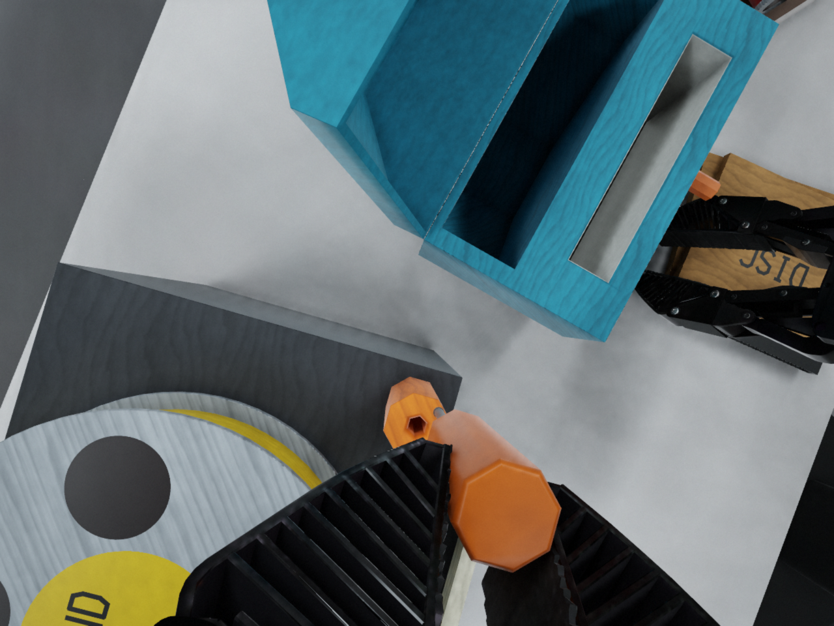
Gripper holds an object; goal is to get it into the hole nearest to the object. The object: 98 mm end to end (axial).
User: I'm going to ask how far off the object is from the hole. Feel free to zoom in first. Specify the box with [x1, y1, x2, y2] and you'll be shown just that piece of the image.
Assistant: [400, 340, 510, 450]
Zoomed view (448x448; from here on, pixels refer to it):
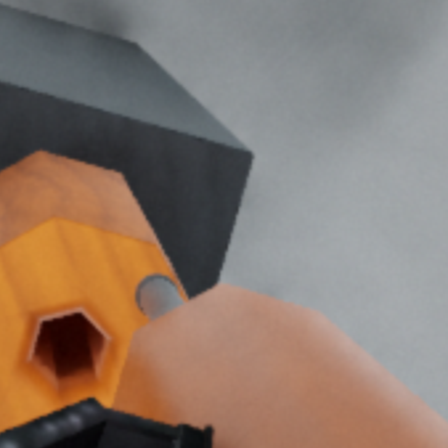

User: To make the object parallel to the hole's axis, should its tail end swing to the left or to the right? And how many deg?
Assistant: 0 degrees

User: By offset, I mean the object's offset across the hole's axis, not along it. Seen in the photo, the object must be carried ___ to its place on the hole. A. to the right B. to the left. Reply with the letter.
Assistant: B

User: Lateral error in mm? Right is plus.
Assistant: 6.5 mm

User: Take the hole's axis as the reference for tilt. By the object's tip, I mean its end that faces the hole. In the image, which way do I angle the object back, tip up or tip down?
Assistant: Tip up

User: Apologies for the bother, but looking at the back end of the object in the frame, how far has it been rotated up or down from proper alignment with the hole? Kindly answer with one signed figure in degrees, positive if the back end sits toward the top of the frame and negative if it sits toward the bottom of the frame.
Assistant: +3°

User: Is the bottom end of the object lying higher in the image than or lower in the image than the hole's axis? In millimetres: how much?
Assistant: higher, 6.8 mm

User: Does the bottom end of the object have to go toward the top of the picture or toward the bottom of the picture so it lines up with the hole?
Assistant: down

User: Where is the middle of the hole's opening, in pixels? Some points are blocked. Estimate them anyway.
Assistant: [70, 353]

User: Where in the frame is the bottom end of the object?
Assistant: [154, 292]

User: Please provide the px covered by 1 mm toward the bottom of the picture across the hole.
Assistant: 11.7

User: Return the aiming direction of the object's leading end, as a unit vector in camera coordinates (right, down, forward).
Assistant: [-0.05, 0.06, 1.00]

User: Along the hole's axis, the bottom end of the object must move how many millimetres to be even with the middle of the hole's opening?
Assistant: Unclear from nearly end-on: about 2 to 20 mm. A look from the side would settle it.

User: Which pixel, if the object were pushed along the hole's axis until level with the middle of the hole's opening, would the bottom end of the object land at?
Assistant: [146, 273]
